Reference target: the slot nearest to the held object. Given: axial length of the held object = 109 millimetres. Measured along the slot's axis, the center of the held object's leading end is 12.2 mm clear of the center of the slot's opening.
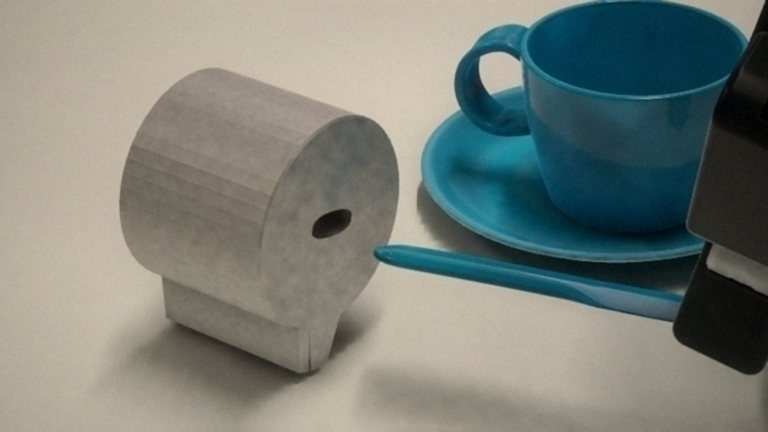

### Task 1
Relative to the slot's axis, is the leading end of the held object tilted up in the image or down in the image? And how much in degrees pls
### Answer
Down, 9.1 degrees
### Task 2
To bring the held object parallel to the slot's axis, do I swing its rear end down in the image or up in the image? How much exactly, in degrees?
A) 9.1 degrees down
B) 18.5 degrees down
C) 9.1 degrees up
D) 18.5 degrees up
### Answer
A
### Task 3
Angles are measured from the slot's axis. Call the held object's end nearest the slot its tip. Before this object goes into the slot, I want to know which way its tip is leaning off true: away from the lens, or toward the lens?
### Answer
Toward the lens
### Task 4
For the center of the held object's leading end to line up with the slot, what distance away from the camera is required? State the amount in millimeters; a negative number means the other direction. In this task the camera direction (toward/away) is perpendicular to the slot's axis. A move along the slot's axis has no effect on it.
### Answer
-2.9
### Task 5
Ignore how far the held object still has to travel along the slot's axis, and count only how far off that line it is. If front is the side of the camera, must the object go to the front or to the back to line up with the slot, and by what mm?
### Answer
To the front, 2.9 mm.
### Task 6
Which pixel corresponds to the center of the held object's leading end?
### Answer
[376, 251]
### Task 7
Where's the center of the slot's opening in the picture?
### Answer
[332, 223]
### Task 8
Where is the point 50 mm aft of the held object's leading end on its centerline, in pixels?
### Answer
[578, 289]
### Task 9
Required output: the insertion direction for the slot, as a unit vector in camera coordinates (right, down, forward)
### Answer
[-0.79, -0.29, 0.54]
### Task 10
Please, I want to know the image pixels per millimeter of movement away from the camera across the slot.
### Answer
2.4
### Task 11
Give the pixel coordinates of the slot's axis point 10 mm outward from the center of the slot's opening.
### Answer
[365, 236]
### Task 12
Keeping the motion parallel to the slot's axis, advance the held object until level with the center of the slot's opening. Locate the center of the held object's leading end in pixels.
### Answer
[334, 235]
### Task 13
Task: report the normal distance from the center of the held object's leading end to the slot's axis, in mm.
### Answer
3.7 mm
